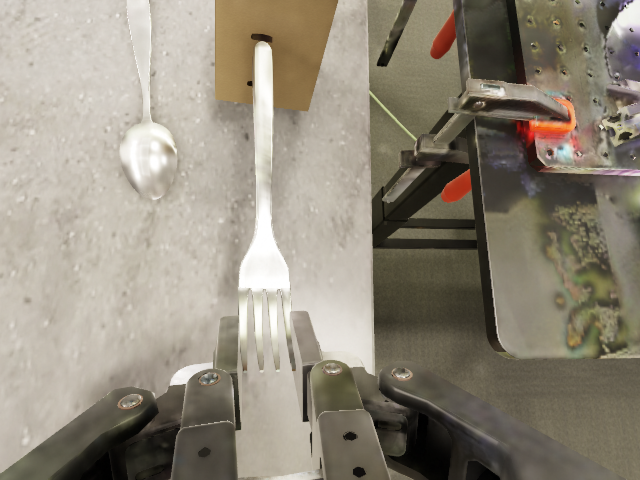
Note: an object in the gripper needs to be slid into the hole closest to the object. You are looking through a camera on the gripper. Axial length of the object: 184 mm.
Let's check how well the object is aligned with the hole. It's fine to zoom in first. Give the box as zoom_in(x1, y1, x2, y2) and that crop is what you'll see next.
zoom_in(220, 0, 320, 100)
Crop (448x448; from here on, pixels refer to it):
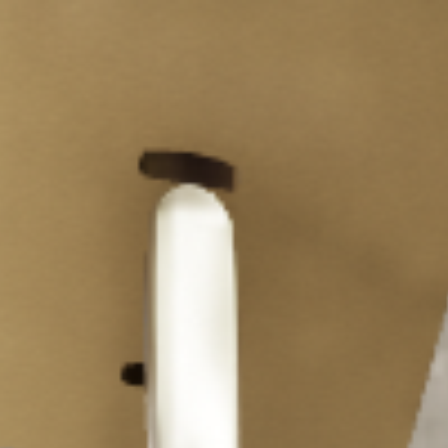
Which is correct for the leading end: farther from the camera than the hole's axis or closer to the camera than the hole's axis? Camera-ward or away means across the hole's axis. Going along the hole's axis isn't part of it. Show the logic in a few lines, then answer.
Leading end at (191, 192), hole at (190, 168)
Gap along the axis ≈ 6.5 mm
Pushed straight in, it lands at (192, 158)
Its miss has a component of 10.6 px closer to the camera
Scale that way ≈ 6.9 px/mm
Offset = 10.6 / 6.9 = 1.5 mm
Answer: closer
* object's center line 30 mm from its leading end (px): (193, 358)
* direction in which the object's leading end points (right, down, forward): [-0.07, -0.89, 0.46]
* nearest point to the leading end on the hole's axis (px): (189, 202)
